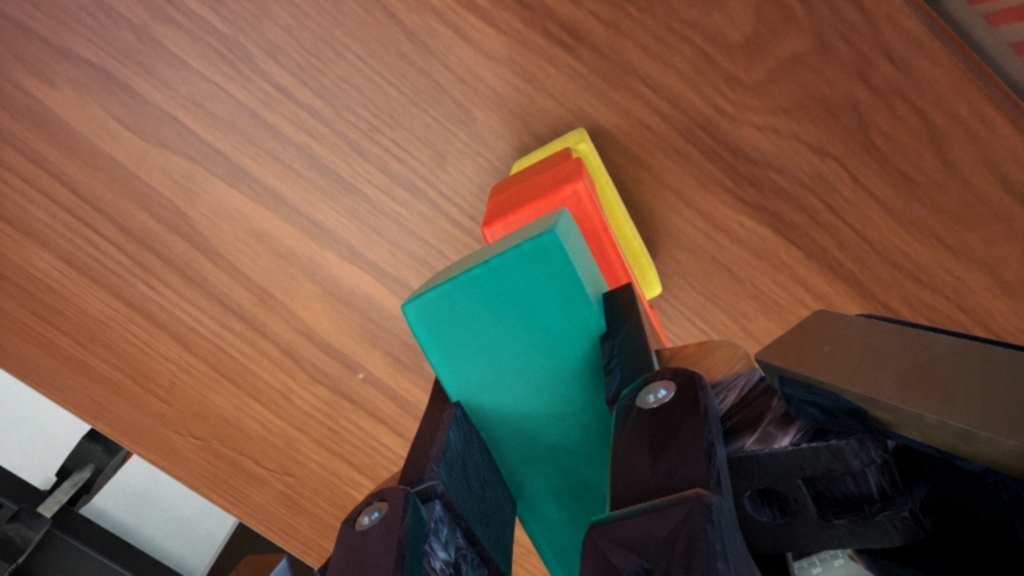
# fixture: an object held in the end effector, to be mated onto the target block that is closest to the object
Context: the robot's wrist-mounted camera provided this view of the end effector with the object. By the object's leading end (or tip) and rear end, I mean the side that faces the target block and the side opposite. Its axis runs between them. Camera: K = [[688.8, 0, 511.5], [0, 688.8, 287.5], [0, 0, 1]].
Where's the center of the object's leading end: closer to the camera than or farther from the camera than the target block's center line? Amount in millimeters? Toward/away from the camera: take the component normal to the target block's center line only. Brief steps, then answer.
Leading end at [570, 365], target block at [580, 305]
Gap along the axis ≈ 38.4 mm
Pushed straight on, it lands at [569, 293]
Its miss has a component of 11.7 px closer to the camera
Scale that way ≈ 3.61 px/mm
Offset = 11.7 / 3.61 = 3.2 mm
So: 3.2 mm closer
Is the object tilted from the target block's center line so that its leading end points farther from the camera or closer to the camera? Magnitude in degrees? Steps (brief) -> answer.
Leading end at [570, 365]
20 mm back along its center line: [564, 405]
If it were straight, that would be at [571, 420]
The difference has a component of 13.8 px closer to the camera
At about 4.89 px/mm, that's 13.8 / 4.89 = 2.8 mm
Its rear end leans asin(2.8 / 20) = 8° that way, so its leading end points farther from the camera
So: 8° farther
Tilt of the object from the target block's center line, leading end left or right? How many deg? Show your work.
Leading end at [570, 365]
20 mm back along its center line: [564, 405]
If it were straight, that would be at [571, 420]
The difference has a component of 6.7 px left
At about 5.7 px/mm, that's 6.7 / 5.7 = 1.2 mm
Its rear end leans asin(1.2 / 20) = 3° that way, so its leading end points right
So: 3° right
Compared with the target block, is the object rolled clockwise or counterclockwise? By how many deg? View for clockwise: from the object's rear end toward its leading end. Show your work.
Across its leading end, its midline runs from [508, 393] to [635, 336]
Matched to the target block, that would run from [507, 391] to [636, 338]
So it's rolled about 2° counterclockwise
So: 2° counterclockwise
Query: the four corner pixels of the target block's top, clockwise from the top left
[474, 228], [584, 176], [679, 376], [577, 416]
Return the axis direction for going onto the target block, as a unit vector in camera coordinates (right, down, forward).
[0.07, -0.37, 0.92]
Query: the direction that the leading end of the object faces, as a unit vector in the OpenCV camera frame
[0.14, -0.24, 0.96]
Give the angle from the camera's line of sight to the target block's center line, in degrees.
23
